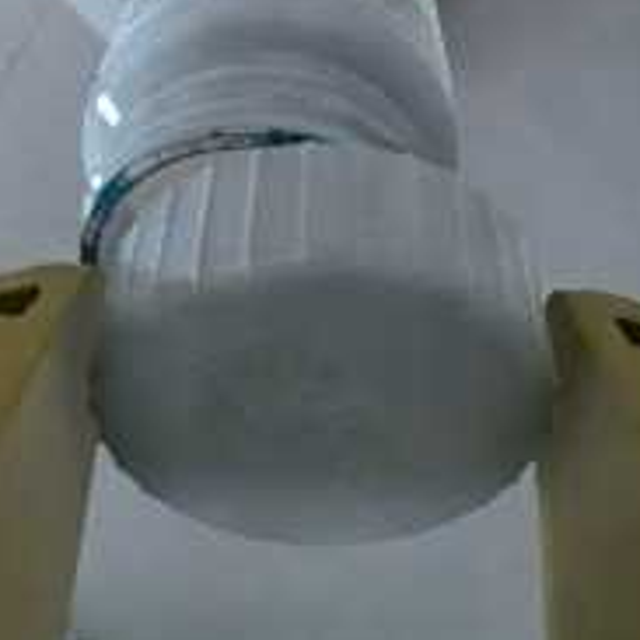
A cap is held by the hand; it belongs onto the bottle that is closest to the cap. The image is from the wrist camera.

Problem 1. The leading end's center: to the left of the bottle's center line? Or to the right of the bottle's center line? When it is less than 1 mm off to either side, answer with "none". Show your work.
Leading end at (323, 311), bottle at (257, 283)
Gap along the axis ≈ 1.0 mm
Pushed straight on, it lands at (324, 304)
Its miss has a component of 68.0 px right
Scale that way ≈ 10.23 px/mm
Offset = 68.0 / 10.23 = 6.6 mm
Final answer: Right
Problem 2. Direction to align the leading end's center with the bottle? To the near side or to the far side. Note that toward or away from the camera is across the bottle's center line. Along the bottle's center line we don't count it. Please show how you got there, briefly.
Leading end at (323, 311), bottle at (257, 283)
Gap along the axis ≈ 1.0 mm
Pushed straight on, it lands at (324, 304)
Its miss has a component of 16.5 px to the far side
Scale that way ≈ 7.49 px/mm
Offset = 16.5 / 7.49 = 2.2 mm
Final answer: Near side
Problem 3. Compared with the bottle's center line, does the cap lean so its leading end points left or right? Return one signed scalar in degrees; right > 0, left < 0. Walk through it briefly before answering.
Leading end at (323, 311)
10 mm back along its center line: (322, 387)
If it were straight, that would be at (321, 384)
The difference has a component of 1.0 px right
At about 11.09 px/mm, that's 1.0 / 11.09 = 0.1 mm
Its rear end leans asin(0.1 / 10) = 1° that way, so its leading end points left
Final answer: -1
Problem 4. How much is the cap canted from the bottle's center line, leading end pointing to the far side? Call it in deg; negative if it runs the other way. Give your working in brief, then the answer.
Leading end at (323, 311)
10 mm back along its center line: (322, 387)
If it were straight, that would be at (321, 384)
The difference has a component of 3.2 px to the far side
At about 7.38 px/mm, that's 3.2 / 7.38 = 0.4 mm
Its rear end leans asin(0.4 / 10) = 2° that way, so its leading end points to the near side
Final answer: -2
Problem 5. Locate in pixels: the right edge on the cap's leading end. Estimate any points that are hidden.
(534, 317)
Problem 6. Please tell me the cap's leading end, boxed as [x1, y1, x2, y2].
[111, 138, 537, 440]
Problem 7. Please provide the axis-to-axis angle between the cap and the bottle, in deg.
3°
